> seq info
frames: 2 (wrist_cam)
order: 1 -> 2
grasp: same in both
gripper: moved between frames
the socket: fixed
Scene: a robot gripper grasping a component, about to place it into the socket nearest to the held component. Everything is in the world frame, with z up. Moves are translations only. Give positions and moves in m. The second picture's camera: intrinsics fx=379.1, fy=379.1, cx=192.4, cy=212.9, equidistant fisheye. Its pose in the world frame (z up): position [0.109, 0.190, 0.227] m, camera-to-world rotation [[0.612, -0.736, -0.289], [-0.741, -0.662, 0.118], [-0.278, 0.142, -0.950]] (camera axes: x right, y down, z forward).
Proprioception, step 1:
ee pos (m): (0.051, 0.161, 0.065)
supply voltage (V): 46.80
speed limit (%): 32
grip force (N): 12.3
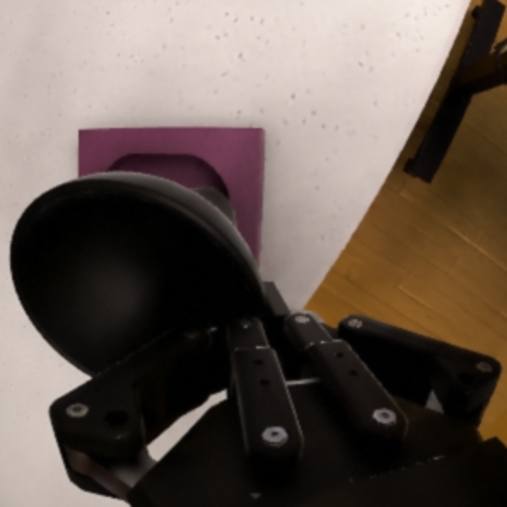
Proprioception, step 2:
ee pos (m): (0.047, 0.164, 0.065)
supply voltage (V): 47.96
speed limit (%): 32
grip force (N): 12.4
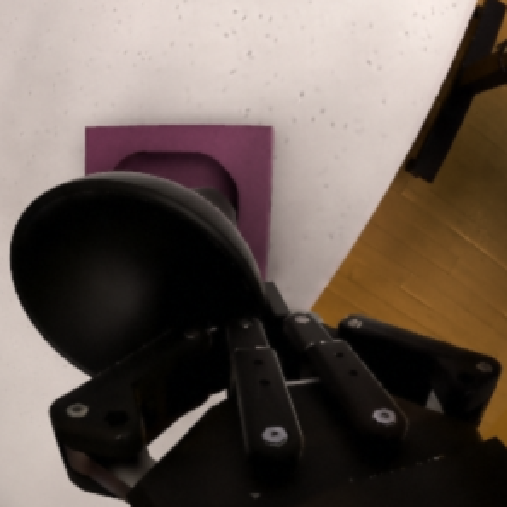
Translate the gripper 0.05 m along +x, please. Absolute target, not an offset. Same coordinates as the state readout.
(0.097, 0.164, 0.065)
